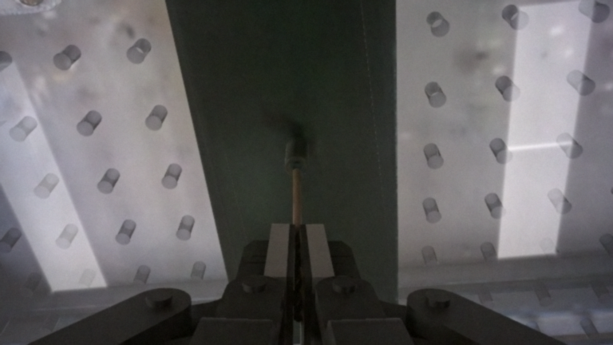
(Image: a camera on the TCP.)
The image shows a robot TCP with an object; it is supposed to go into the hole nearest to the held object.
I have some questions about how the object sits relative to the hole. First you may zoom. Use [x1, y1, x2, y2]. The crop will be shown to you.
[240, 130, 340, 230]
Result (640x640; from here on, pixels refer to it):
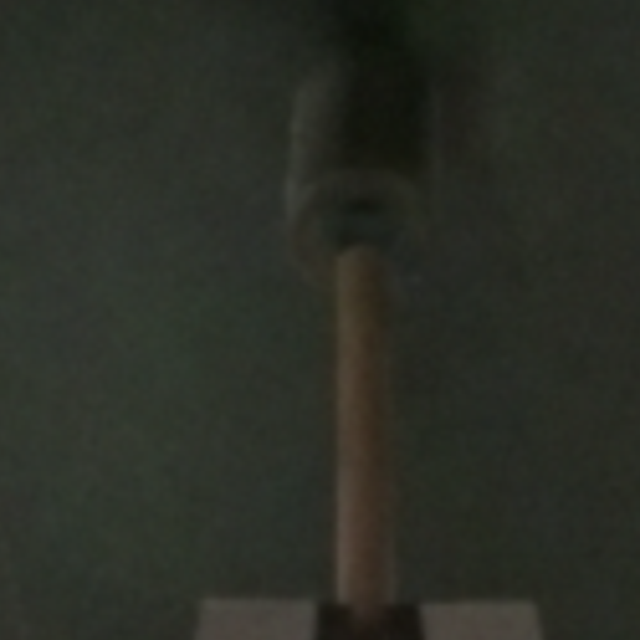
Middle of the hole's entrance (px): (362, 238)
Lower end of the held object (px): (363, 261)
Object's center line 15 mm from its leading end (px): (364, 450)
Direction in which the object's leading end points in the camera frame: [-0.02, -0.60, 0.80]
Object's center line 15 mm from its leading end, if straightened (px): (355, 425)
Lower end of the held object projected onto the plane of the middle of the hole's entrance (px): (364, 235)

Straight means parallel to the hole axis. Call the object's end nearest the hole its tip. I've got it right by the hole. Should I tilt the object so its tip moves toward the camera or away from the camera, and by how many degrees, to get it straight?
Tip away from the camera, 5.8°

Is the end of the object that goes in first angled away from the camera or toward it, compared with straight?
toward

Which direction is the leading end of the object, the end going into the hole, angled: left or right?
left

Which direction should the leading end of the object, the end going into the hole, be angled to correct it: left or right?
right

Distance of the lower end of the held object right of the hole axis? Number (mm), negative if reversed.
0.1
